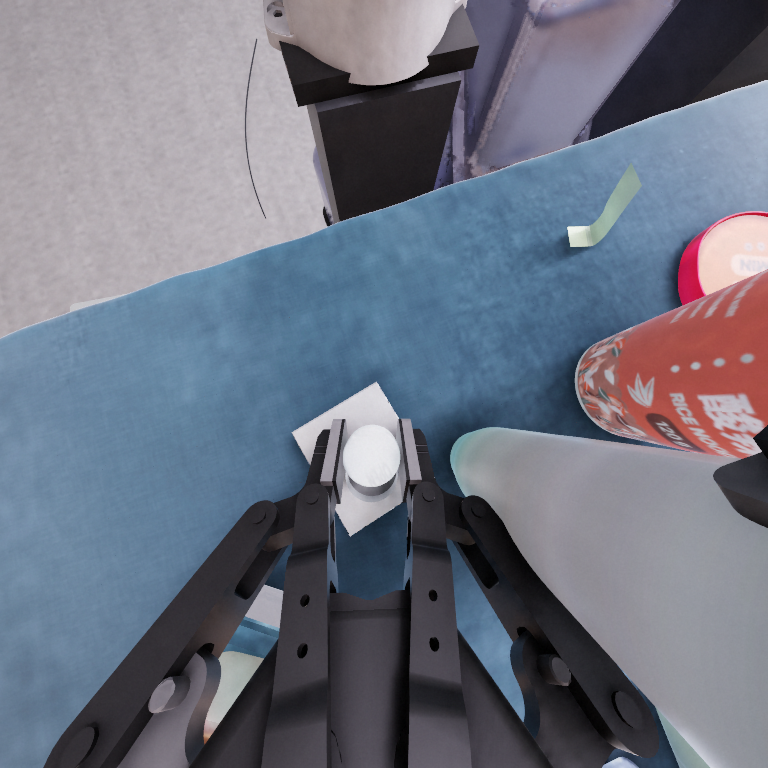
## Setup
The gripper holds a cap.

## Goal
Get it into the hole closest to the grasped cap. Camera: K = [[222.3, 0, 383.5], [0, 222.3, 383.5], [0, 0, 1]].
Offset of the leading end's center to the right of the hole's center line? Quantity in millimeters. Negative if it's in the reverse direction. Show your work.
Leading end at (371, 451), hole at (371, 475)
Gap along the axis ≈ 14.0 mm
Pushed straight in, it lands at (372, 446)
Its miss has a component of 0.7 px right
Scale that way ≈ 1.55 px/mm
Offset = 0.7 / 1.55 = 0.5 mm
Final answer: 0.5
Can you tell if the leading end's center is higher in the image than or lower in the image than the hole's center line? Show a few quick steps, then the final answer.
Leading end at (371, 451), hole at (371, 475)
Gap along the axis ≈ 14.0 mm
Pushed straight in, it lands at (372, 446)
Its miss has a component of 28.2 px toward the top of the picture
Scale that way ≈ 1.59 px/mm
Offset = 28.2 / 1.59 = 17.7 mm
Final answer: higher
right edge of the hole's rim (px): (397, 474)
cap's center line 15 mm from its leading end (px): (371, 456)
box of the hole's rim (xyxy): [345, 448, 397, 502]
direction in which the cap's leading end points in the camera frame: [-0.04, 0.10, 0.99]
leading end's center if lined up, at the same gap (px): (370, 482)
